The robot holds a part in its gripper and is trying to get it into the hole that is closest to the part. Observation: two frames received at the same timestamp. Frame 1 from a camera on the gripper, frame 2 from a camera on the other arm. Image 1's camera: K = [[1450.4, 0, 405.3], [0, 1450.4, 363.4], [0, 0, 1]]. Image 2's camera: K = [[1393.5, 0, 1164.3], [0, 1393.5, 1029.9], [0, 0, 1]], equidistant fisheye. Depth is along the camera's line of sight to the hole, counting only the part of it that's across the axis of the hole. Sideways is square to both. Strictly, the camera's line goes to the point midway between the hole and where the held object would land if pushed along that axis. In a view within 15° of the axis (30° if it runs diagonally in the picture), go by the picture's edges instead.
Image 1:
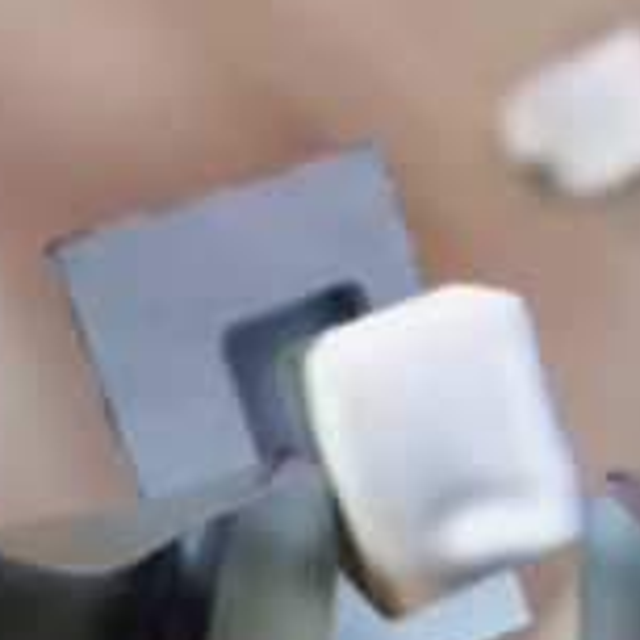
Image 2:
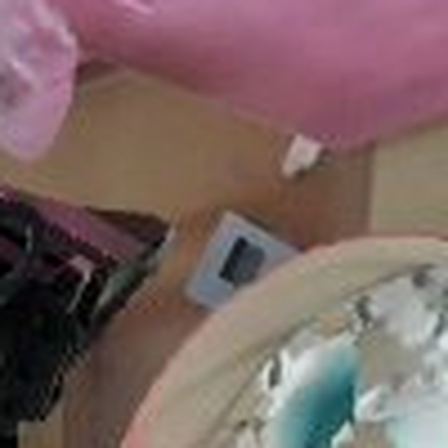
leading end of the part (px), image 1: (407, 432)
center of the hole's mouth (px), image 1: (316, 387)
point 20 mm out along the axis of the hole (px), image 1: (350, 404)
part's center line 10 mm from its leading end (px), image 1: (437, 448)
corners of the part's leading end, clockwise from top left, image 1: (266, 348), (470, 278), (541, 510), (344, 586)
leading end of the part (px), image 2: (151, 246)
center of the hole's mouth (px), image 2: (242, 264)
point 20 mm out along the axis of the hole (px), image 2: (215, 257)
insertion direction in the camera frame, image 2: [0.05, -0.29, 0.96]
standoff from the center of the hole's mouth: 59 mm
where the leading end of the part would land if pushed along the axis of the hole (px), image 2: (236, 267)
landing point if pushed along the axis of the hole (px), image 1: (290, 374)

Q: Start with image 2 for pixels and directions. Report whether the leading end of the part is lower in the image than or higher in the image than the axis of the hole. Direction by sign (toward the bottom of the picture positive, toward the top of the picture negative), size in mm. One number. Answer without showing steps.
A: 2

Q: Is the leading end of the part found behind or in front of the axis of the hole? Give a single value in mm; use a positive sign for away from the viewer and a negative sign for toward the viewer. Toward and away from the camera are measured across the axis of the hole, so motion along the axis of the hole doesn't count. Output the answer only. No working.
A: 3

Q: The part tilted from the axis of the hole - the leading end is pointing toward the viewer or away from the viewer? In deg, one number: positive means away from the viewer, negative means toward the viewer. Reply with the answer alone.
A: 0

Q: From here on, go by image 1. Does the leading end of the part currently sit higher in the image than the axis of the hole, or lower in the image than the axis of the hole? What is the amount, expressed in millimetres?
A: 2 mm higher

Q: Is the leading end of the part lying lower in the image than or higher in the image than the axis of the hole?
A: higher
